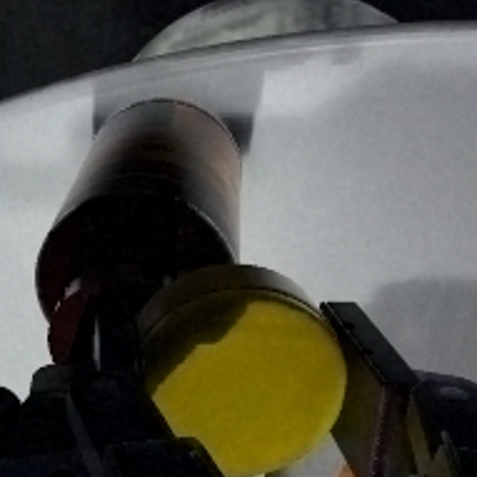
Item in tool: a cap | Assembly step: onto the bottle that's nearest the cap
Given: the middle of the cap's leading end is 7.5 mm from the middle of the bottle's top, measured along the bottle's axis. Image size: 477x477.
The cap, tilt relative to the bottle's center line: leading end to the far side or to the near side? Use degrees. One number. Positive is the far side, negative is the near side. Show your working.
Leading end at [226, 353]
10 mm back along its center line: [235, 381]
If it were straight, that would be at [224, 383]
The difference has a component of 3.2 px to the near side
At about 4.32 px/mm, that's 3.2 / 4.32 = 0.7 mm
Its tail end leans asin(0.7 / 10) = 4° that way, so its leading end points to the far side
So: 4
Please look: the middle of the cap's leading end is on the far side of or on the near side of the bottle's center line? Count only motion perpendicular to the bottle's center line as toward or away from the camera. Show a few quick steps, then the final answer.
Leading end at [226, 353], bottle at [121, 346]
Gap along the axis ≈ 7.5 mm
Pushed straight on, it lands at [226, 333]
Its miss has a component of 29.7 px to the near side
Scale that way ≈ 3.94 px/mm
Offset = 29.7 / 3.94 = 7.5 mm
So: near side
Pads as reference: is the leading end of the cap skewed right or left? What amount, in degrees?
0 deg
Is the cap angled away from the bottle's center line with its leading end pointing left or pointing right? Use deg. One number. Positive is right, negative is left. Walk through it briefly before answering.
Leading end at [226, 353]
10 mm back along its center line: [235, 381]
If it were straight, that would be at [224, 383]
The difference has a component of 9.8 px right
At about 5.41 px/mm, that's 9.8 / 5.41 = 1.8 mm
Its tail end leans asin(1.8 / 10) = 10° that way, so its leading end points left
So: -10
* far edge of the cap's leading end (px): [213, 434]
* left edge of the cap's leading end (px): [127, 347]
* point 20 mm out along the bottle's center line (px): [107, 404]
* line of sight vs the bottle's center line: 35 deg
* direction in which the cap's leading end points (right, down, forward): [0.00, -0.41, 0.91]
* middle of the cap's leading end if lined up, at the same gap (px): [116, 366]
